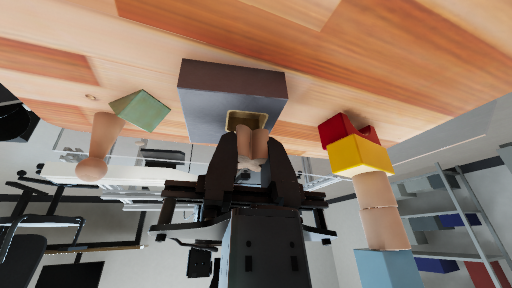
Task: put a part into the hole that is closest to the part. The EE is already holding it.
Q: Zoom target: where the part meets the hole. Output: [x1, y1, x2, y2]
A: [200, 90, 300, 190]
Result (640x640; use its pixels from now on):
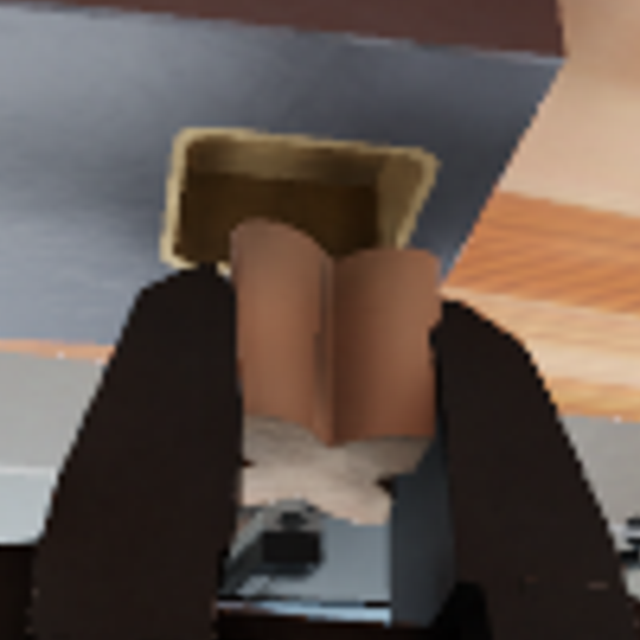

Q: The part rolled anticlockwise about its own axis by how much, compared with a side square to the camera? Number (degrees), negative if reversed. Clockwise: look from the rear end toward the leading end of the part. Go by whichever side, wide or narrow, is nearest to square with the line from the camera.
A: -14

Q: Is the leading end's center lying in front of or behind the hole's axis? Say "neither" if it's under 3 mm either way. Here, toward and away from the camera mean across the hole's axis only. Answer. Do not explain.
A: Behind

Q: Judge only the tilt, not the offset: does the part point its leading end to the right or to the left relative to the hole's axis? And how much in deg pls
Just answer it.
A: 2° right

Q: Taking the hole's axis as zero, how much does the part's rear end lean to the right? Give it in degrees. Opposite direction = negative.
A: -2

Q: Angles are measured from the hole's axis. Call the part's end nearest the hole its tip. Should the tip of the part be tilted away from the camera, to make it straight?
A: No

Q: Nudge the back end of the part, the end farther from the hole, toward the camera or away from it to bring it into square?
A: Away from it

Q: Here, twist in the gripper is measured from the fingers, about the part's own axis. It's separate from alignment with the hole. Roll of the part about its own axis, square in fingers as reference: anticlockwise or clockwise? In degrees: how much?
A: 3° clockwise

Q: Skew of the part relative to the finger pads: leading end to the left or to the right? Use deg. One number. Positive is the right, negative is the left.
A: -1

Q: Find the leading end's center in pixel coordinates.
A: [318, 292]

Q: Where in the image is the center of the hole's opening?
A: [294, 213]

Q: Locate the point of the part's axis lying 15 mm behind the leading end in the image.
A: [317, 399]

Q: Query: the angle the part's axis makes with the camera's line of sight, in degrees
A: 57

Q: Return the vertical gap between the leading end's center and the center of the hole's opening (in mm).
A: 8.2

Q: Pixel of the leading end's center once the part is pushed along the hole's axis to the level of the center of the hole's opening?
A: [317, 236]
